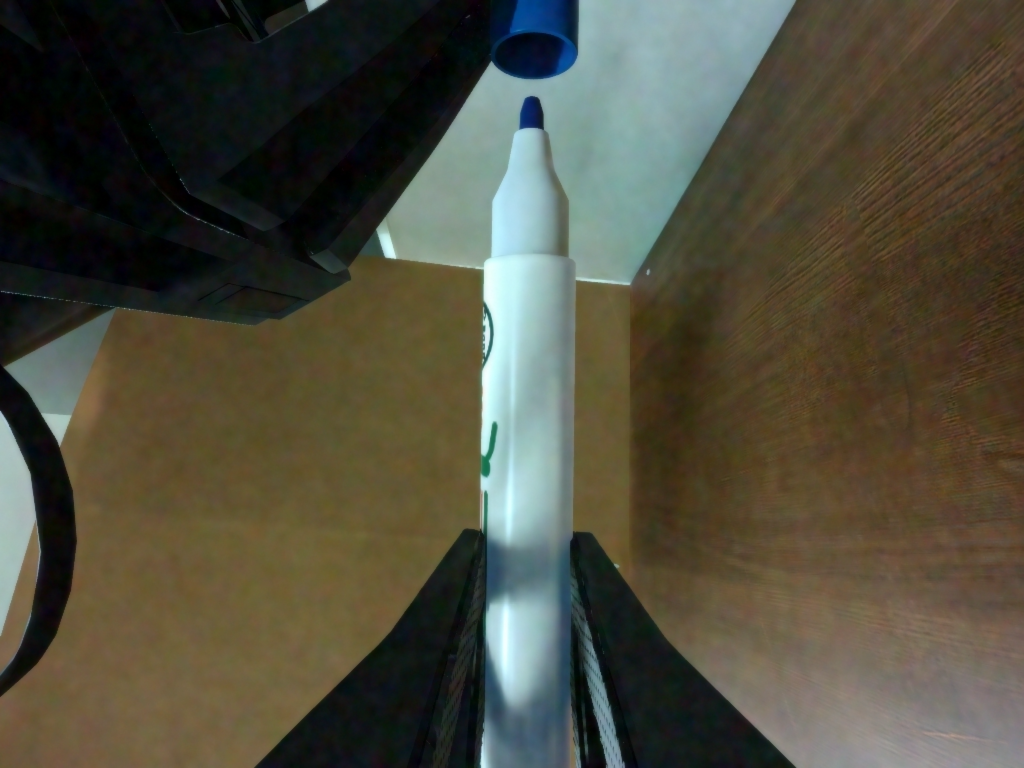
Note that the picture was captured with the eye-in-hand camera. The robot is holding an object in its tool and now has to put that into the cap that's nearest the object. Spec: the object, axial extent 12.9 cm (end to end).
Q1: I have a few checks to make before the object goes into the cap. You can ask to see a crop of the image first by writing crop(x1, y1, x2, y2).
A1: crop(370, 10, 720, 360)
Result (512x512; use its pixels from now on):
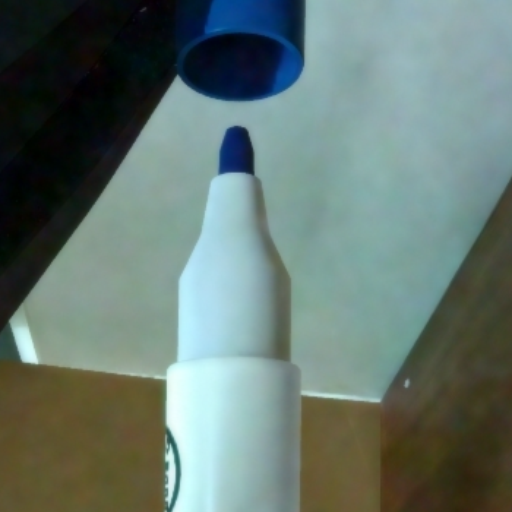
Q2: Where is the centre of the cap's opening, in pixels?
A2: (239, 67)
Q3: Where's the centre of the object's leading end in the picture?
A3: (236, 125)
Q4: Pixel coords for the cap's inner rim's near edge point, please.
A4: (240, 32)
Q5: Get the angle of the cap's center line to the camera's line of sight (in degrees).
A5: 61°
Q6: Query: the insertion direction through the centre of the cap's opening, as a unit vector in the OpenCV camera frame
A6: [0.02, -1.00, -0.04]
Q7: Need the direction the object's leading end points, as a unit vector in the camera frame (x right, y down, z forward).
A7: [0.01, -1.00, -0.04]
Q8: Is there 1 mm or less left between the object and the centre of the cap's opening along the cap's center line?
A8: No
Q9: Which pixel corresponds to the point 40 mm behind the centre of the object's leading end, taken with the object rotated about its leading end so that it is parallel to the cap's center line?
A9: (229, 478)
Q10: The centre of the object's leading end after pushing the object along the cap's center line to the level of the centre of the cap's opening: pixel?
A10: (238, 44)
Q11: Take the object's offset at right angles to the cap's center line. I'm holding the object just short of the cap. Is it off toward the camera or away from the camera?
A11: It's off toward the camera.
